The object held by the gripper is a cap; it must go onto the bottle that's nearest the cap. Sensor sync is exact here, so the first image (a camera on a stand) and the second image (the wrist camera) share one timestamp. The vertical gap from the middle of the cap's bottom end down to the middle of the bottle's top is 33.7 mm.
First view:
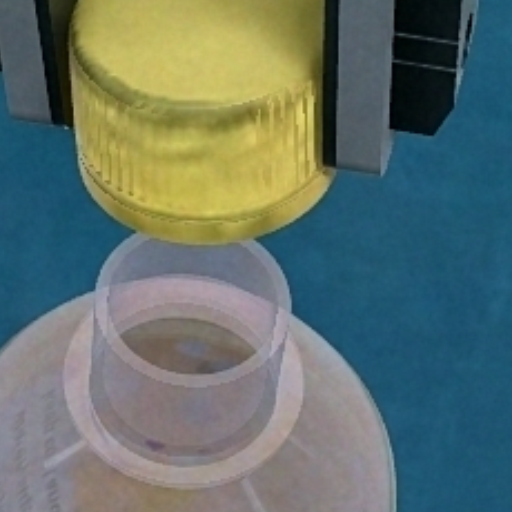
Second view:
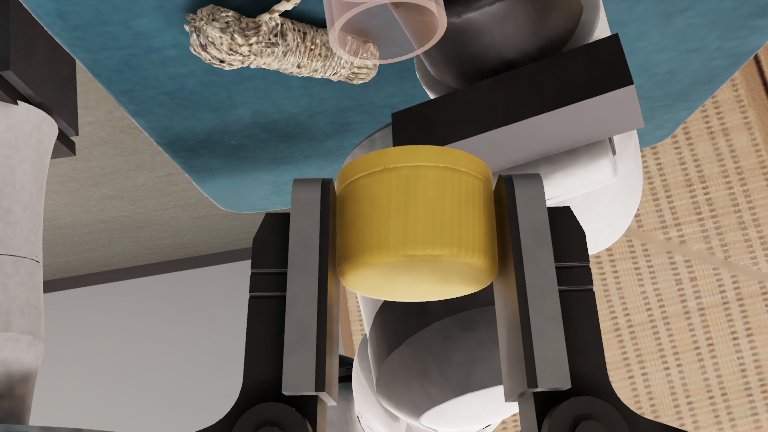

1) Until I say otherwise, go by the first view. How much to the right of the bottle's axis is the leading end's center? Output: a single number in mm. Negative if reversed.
-1

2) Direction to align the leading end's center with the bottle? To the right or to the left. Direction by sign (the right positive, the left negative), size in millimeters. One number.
1

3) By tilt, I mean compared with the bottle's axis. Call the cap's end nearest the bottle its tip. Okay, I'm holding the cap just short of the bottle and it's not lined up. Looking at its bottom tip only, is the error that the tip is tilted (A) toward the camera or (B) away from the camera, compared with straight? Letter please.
A

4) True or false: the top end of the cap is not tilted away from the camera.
False

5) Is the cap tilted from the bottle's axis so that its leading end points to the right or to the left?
Right

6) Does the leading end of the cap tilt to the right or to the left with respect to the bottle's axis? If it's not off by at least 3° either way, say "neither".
Right
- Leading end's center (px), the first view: (209, 147)
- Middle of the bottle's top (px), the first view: (193, 300)
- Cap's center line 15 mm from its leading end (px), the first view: (204, 52)
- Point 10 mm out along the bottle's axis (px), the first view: (198, 258)
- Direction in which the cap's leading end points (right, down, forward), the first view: [0.06, 0.64, 0.76]
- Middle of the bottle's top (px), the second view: (388, 33)
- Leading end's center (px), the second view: (413, 183)
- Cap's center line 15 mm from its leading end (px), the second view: (416, 255)
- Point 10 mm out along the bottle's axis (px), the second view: (396, 75)
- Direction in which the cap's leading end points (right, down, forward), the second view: [-0.01, -0.92, 0.39]
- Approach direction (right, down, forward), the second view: [-0.17, -0.95, 0.27]
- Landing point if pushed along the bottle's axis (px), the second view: (385, 34)
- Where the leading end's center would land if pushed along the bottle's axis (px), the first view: (188, 299)
